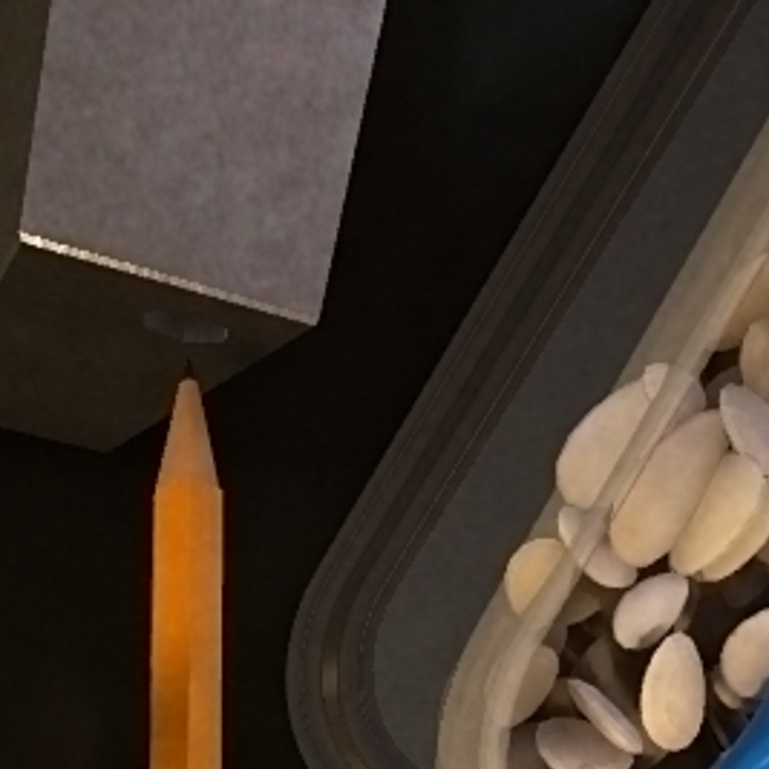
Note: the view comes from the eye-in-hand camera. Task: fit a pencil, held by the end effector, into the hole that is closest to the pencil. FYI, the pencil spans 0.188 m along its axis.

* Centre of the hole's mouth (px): (184, 327)
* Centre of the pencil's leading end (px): (189, 359)
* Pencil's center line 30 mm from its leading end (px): (186, 628)
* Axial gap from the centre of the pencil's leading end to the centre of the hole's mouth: 2.8 mm
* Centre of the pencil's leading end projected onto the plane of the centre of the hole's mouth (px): (194, 329)
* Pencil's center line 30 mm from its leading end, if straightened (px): (135, 654)

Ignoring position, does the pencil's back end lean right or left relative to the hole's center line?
Right

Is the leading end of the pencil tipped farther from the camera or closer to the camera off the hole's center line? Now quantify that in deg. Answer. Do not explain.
Farther, 24 degrees

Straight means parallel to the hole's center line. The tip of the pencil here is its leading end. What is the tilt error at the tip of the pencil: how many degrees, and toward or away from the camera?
24° away from the camera
